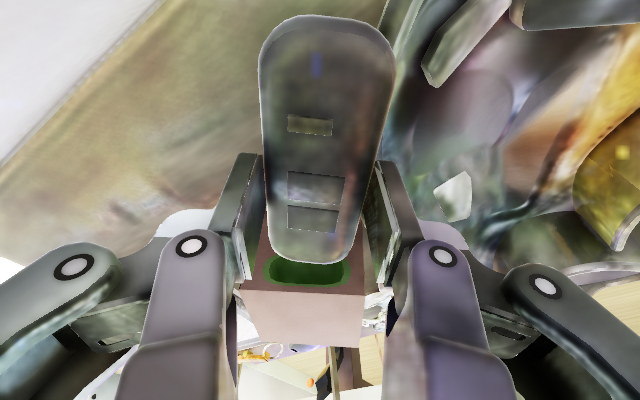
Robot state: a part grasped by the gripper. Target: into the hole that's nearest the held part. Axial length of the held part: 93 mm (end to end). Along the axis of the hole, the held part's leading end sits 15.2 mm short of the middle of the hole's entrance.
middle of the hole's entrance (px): [306, 270]
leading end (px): [309, 255]
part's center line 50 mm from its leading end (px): [317, 168]
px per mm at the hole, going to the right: 2.0
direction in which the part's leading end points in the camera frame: [-0.08, 0.72, 0.69]
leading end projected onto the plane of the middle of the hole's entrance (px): [311, 274]
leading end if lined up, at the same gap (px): [303, 251]
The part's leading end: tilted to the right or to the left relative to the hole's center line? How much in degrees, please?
left, 7°
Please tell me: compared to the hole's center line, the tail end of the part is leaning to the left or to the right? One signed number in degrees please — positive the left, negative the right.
-7
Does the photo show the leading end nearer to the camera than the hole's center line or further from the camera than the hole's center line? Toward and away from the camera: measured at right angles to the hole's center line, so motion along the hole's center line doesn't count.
nearer
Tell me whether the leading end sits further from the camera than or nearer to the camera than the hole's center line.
nearer
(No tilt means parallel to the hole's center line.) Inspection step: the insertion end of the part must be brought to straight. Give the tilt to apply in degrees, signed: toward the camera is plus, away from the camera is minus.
2°
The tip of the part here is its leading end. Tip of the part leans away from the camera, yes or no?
Yes
